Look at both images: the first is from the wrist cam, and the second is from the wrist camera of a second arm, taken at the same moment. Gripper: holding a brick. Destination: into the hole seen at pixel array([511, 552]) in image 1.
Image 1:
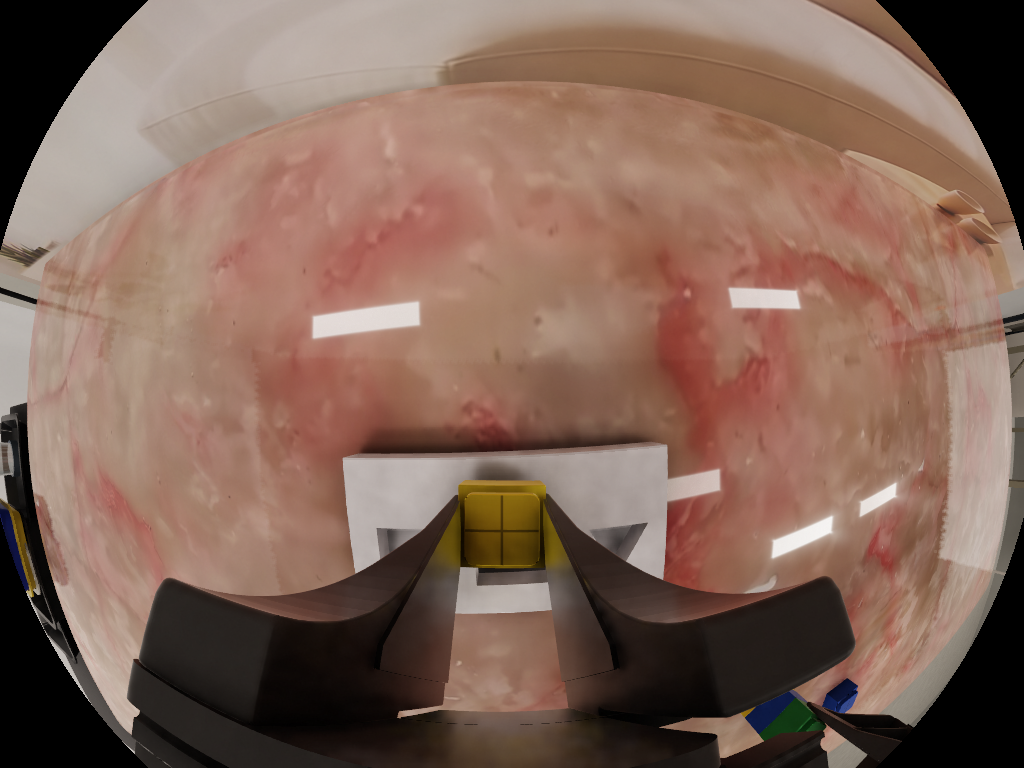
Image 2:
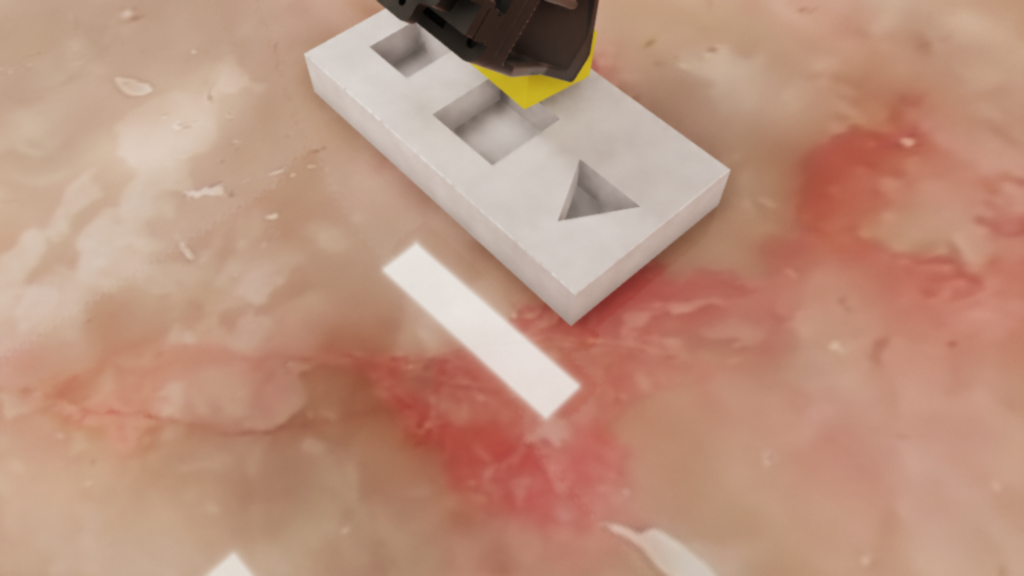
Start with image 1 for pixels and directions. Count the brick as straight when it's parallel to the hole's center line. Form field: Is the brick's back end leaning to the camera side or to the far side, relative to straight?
The back end leans 5° to the camera side.
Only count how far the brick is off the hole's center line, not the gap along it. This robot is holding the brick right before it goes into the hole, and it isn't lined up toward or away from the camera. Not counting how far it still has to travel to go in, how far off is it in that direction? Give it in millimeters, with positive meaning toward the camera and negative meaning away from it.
+19.4 mm
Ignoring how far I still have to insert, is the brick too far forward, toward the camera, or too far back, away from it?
It's too far forward.
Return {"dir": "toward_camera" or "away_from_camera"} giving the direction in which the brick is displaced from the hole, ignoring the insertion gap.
{"dir": "toward_camera"}
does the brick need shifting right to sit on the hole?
yes
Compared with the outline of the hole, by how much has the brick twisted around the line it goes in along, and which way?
Clockwise, 3°.
